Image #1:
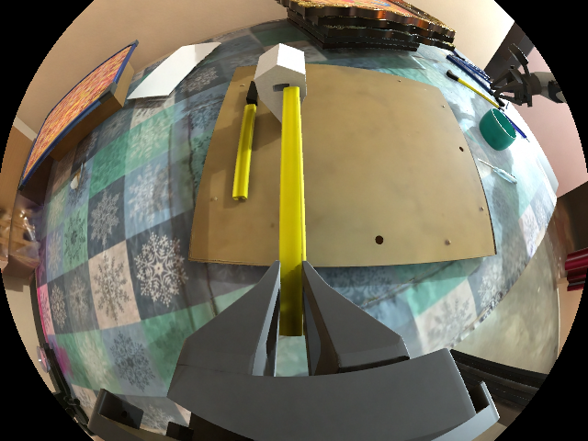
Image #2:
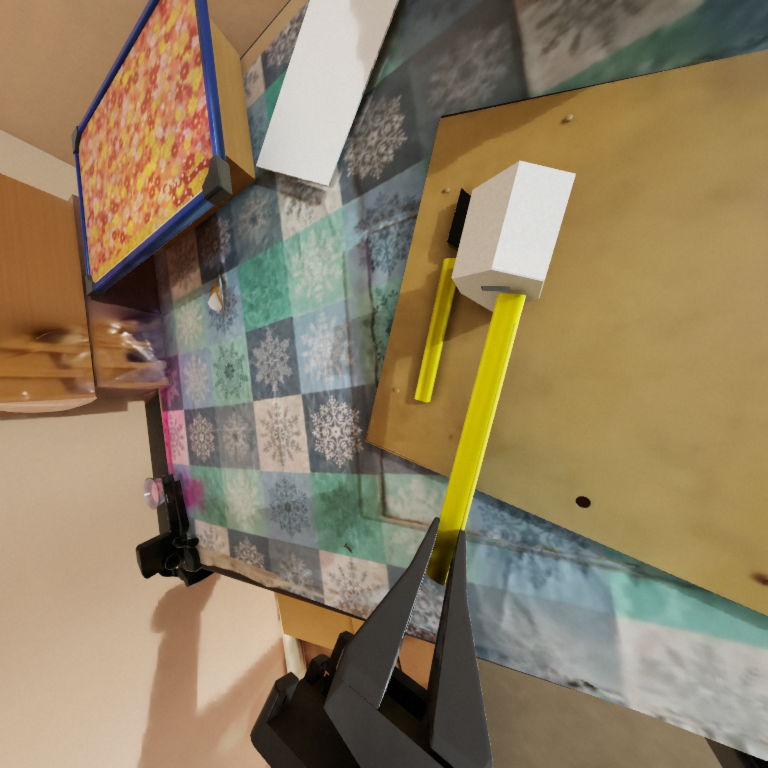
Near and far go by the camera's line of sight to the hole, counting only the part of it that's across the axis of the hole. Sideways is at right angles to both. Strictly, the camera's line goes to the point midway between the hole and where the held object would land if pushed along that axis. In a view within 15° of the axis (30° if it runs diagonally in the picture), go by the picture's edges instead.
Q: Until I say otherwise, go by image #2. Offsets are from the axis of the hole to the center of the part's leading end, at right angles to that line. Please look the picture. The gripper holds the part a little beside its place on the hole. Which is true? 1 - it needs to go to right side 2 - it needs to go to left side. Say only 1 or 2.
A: 2

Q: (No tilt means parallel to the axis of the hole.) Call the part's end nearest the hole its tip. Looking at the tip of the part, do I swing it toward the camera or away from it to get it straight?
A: Away

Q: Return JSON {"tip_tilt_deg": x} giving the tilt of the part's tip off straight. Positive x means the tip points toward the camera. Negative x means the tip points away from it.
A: {"tip_tilt_deg": 3}

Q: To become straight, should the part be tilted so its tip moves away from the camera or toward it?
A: It should be tilted so its tip moves away from the camera.
